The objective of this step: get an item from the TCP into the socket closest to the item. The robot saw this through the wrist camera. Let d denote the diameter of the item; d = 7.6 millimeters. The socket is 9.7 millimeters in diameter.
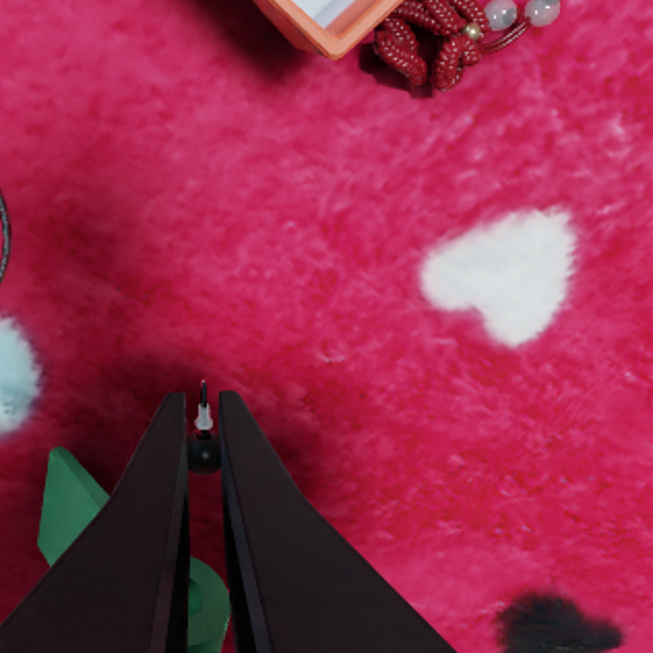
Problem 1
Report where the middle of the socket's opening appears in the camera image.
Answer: (177, 595)
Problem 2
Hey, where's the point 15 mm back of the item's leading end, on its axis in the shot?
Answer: (203, 395)
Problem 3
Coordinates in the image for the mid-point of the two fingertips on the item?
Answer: (202, 419)
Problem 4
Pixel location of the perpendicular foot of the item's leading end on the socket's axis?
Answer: (206, 470)
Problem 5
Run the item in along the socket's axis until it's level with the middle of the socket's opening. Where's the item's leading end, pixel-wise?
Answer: (175, 593)
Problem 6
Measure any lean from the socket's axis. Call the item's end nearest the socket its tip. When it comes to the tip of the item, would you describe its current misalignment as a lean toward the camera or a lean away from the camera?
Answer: Away
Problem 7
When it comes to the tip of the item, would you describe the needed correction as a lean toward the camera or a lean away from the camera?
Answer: Toward
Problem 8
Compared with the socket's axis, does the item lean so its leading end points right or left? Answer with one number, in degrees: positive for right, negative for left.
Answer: 10
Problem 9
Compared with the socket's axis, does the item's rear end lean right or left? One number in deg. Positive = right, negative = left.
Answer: -10
